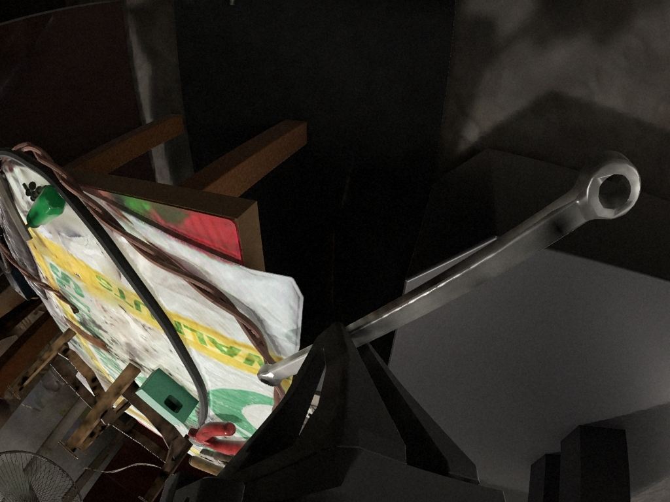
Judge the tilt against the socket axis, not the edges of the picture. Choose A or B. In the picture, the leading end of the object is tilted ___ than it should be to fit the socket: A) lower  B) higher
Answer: A

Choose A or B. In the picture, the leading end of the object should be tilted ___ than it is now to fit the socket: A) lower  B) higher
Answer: B
